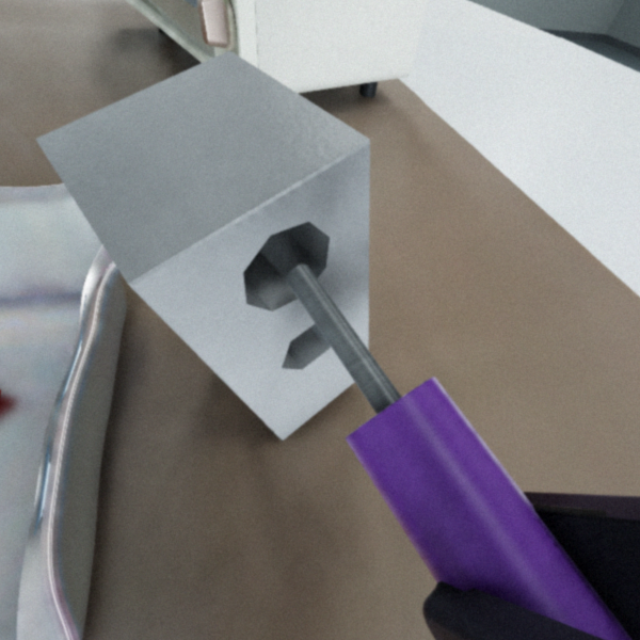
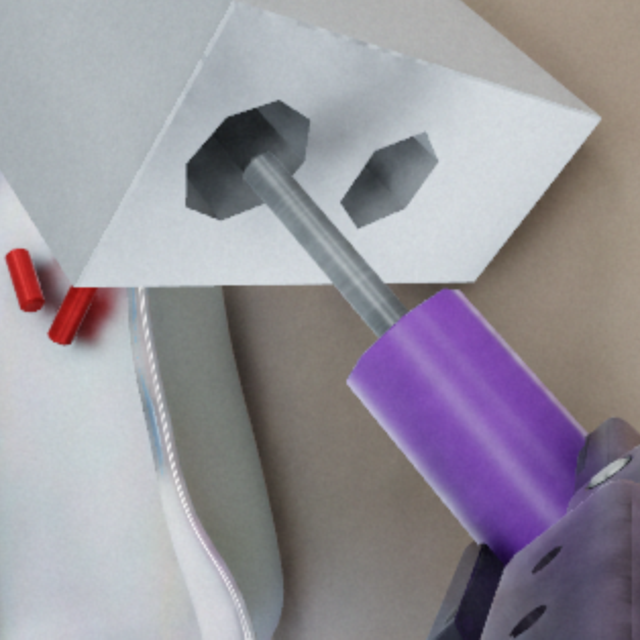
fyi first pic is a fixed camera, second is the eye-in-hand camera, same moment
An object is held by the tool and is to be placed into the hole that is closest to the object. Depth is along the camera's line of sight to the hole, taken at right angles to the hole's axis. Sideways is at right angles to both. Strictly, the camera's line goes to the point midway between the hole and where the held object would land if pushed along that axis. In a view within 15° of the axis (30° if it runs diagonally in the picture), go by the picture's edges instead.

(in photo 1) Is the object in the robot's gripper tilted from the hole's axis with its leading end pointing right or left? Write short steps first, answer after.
Leading end at x=295, y=270
50 mm back along its center line: x=434, y=470
If it were straight, that would be at x=471, y=446
The difference has a component of 44.5 px left
At about 5.68 px/mm, that's 44.5 / 5.68 = 7.8 mm
Its rear end leans asin(7.8 / 50) = 9° that way, so its leading end points right
Final answer: right

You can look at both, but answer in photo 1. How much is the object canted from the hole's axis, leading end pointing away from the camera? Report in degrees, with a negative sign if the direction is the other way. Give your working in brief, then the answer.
If it were straight, the object would be seen about 54° from end-on
It's seen about 63° from end-on
Its rear end leans 63 - 54 = 9° away from the camera, so its leading end points towards the camera
Final answer: -9
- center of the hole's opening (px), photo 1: x=289, y=270
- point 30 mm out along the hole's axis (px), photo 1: x=379, y=361
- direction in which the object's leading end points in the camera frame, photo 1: [-0.55, -0.79, 0.27]
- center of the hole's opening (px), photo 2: x=248, y=162
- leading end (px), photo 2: x=255, y=162
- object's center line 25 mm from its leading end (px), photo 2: x=355, y=279
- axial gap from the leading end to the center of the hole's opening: 1.1 mm
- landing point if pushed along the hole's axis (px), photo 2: x=251, y=158
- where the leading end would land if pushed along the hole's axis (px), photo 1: x=292, y=267
